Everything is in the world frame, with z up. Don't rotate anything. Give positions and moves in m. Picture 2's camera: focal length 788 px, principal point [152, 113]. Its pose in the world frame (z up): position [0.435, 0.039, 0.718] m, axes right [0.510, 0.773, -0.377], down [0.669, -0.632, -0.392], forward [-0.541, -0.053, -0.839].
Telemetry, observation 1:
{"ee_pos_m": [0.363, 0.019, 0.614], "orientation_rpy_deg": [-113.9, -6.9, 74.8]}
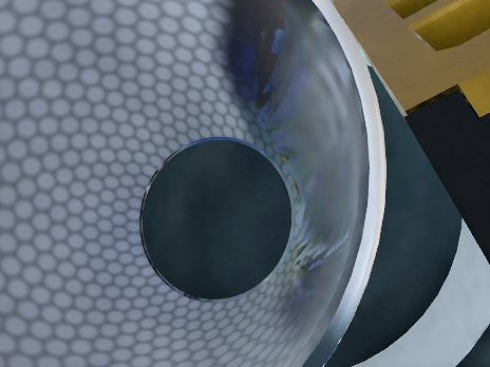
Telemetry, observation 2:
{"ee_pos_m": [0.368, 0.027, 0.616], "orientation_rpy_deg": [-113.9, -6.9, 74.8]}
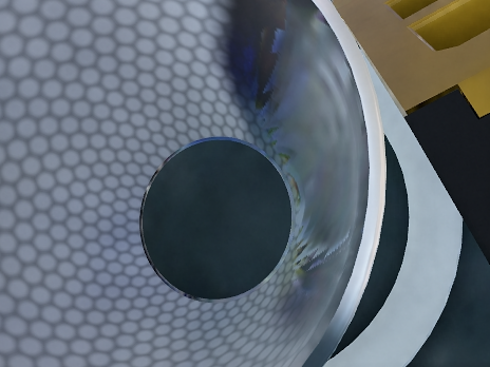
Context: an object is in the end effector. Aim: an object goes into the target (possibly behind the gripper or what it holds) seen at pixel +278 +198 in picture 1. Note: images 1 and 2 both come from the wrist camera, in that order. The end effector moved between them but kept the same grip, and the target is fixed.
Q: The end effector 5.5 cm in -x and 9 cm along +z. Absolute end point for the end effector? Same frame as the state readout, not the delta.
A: [0.313, 0.027, 0.706]
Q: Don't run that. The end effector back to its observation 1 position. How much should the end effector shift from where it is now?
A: [-0.005, -0.008, -0.002]
